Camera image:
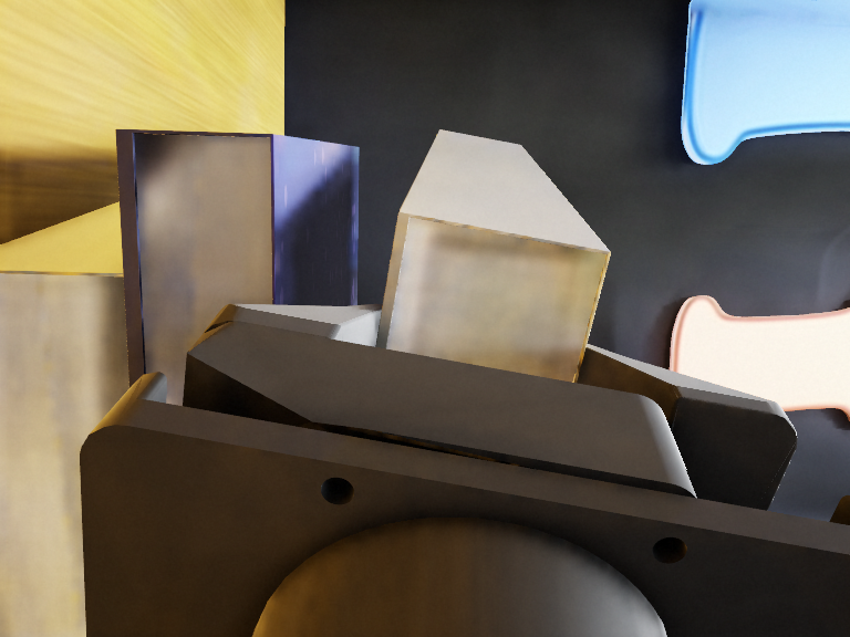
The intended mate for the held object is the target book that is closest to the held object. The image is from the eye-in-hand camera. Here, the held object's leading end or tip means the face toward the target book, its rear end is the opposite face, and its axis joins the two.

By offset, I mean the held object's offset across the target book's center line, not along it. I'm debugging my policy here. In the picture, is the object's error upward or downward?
Upward
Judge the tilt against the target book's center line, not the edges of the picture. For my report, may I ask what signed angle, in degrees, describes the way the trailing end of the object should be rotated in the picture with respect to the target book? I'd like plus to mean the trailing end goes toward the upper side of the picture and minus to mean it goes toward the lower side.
+9°
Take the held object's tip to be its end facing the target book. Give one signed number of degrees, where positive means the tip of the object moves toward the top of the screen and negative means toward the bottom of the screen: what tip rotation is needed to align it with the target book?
-9
